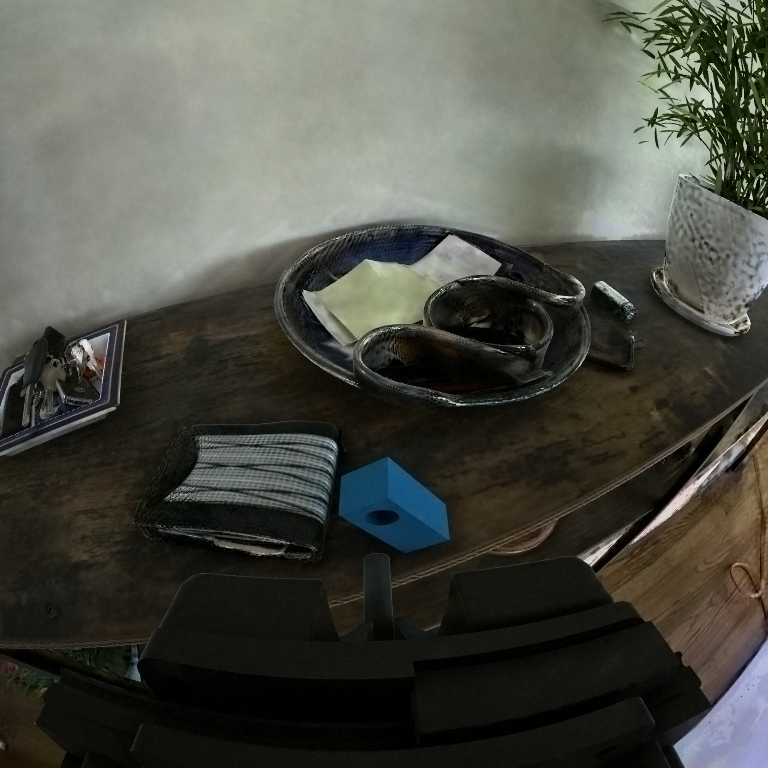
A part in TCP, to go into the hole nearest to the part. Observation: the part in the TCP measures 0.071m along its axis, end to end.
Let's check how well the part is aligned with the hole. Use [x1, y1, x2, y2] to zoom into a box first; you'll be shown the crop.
[240, 460, 440, 660]
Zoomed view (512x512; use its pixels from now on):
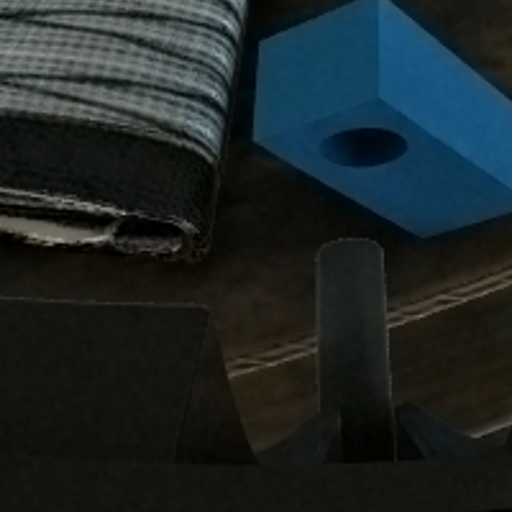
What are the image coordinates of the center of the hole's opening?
x=363, y=148
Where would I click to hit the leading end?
x=349, y=245
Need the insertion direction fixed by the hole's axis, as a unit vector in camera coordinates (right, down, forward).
[-0.01, -0.67, 0.74]
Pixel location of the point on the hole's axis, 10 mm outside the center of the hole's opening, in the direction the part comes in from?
x=363, y=198
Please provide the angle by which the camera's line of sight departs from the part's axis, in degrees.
70 deg
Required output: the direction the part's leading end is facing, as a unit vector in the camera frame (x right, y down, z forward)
[-0.04, -0.71, 0.70]
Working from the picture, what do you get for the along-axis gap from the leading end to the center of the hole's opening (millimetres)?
18.8 mm
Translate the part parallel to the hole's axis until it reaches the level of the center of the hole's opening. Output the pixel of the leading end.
x=349, y=149
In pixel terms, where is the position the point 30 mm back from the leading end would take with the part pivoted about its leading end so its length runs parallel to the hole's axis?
x=349, y=413
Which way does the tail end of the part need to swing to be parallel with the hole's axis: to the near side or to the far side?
near side
